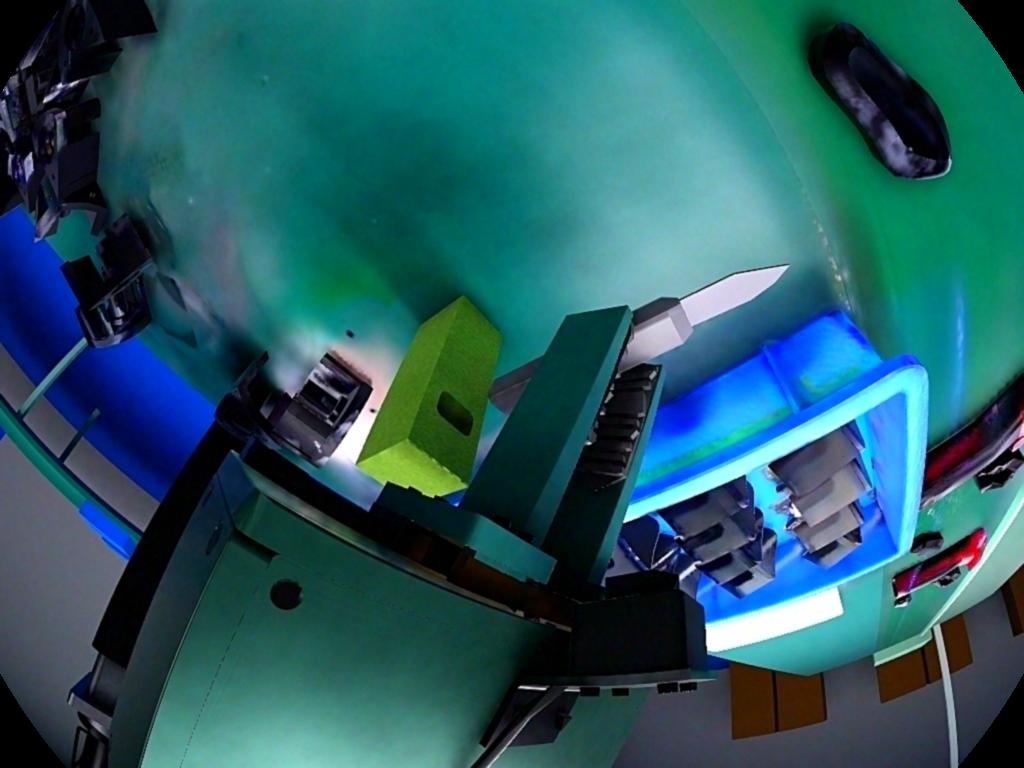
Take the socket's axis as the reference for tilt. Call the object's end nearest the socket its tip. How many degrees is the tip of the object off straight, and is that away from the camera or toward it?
3°, toward the camera

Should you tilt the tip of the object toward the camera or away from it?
away

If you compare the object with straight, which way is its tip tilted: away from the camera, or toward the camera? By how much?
Toward the camera, 3 degrees

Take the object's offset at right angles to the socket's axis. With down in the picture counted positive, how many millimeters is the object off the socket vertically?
3.6 mm

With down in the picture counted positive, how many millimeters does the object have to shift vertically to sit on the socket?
-3.6 mm

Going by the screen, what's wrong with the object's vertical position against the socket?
It's low

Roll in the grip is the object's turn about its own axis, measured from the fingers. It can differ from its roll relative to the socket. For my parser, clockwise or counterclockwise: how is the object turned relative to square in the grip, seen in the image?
counterclockwise

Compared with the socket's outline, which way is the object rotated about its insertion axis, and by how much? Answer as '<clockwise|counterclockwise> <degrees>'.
counterclockwise 10

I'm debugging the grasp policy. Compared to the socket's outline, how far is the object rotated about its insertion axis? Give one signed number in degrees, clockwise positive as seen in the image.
-10°
